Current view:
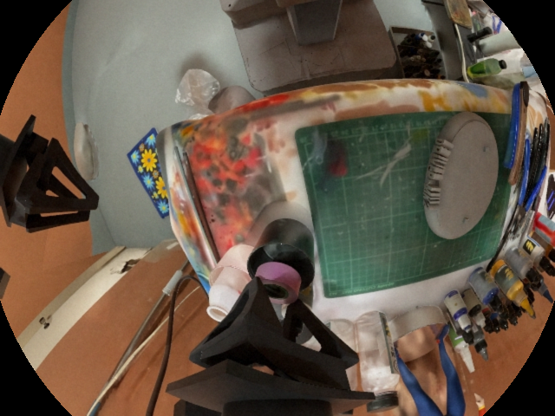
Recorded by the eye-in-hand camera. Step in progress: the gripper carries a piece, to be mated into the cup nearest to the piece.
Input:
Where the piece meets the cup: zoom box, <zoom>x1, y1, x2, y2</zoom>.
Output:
<zoom>220, 200, 340, 320</zoom>
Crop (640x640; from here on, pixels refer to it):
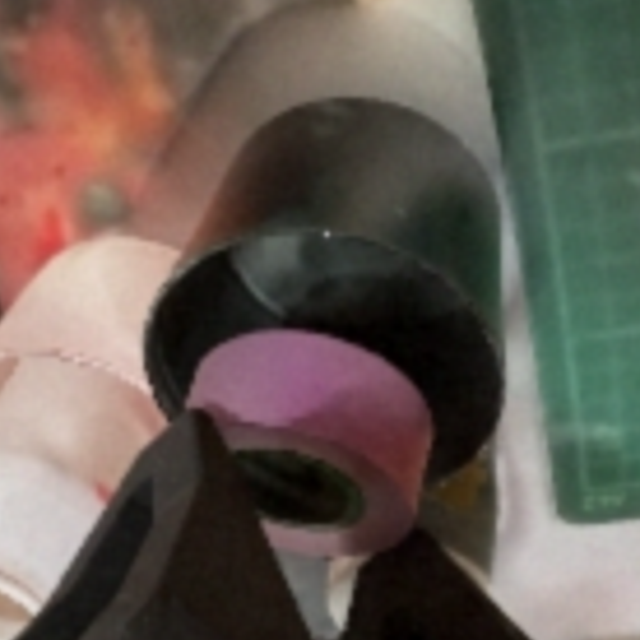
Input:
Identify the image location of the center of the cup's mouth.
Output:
[320, 383]
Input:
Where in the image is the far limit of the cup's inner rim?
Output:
[291, 496]
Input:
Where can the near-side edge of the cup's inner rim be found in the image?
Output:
[355, 241]
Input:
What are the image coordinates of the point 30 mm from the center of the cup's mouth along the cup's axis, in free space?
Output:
[288, 506]
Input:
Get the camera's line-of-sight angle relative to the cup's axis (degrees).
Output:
42.2
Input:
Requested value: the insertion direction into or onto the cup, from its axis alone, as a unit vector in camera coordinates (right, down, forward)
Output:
[0.17, -0.39, 0.90]
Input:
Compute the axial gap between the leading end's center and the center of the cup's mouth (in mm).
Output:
6.1
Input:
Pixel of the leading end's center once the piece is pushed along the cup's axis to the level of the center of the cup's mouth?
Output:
[319, 384]
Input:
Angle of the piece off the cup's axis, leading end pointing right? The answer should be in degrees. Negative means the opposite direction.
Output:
1.6
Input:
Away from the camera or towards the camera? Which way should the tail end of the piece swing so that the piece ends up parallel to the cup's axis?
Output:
Towards
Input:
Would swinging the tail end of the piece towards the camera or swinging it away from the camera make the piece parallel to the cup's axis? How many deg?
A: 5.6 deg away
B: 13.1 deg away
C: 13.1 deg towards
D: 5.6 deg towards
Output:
C
